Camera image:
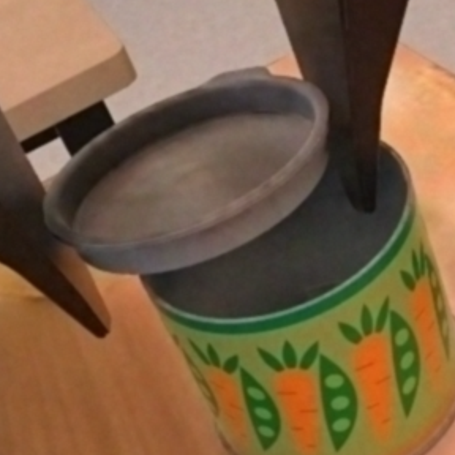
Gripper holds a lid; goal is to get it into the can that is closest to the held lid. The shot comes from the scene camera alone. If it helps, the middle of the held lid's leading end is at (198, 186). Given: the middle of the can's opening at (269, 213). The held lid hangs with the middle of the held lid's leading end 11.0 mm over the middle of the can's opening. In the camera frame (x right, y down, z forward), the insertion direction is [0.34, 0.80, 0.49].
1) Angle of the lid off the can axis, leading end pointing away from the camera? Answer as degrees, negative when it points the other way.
-6

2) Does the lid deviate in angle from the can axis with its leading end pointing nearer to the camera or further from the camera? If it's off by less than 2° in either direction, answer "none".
Nearer

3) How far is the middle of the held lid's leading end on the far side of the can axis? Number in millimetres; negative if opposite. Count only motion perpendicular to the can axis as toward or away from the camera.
4.3

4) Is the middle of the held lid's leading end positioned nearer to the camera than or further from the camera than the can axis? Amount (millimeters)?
Further, 4.3 mm

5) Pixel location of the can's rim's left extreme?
(142, 269)

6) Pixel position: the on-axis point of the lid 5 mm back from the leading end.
(190, 168)

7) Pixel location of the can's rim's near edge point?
(311, 300)

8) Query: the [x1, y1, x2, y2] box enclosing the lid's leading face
[73, 116, 328, 275]

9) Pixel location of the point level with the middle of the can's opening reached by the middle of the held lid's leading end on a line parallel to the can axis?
(215, 224)
